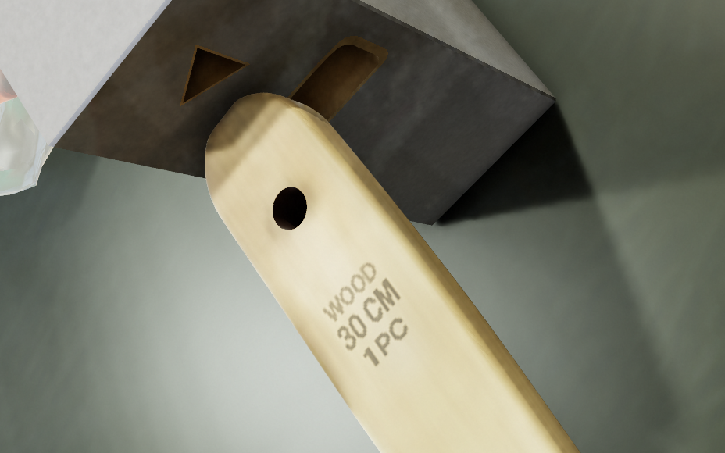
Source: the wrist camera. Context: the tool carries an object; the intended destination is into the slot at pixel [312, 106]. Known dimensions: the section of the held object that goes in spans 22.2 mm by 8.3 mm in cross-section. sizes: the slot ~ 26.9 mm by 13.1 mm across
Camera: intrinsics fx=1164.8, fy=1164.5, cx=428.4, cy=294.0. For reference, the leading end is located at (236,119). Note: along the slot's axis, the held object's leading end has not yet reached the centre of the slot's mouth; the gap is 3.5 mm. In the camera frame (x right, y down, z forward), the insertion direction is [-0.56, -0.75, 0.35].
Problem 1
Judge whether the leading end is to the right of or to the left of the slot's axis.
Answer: Left
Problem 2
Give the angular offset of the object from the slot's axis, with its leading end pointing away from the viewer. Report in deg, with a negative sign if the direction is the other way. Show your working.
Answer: If it were straight, the object would be seen about 57° from end-on
It's seen about 52° from end-on
Its tail end leans 57 - 52 = 5° toward the viewer, so its leading end points away from the viewer
Answer: 5
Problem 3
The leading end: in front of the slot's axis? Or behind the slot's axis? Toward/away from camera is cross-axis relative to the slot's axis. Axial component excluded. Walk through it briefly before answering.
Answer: Leading end at (236,119), slot at (312,106)
Gap along the axis ≈ 3.5 mm
Pushed straight in, it lands at (225,104)
Its miss has a component of 52.8 px toward the viewer
Scale that way ≈ 3.31 px/mm
Offset = 52.8 / 3.31 = 16.0 mm
Answer: In front
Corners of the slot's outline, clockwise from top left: (342,40), (383,58), (285,166), (240,155)
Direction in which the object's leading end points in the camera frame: [-0.54, -0.72, 0.44]
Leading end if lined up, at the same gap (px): (322,120)
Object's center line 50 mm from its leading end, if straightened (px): (410,363)
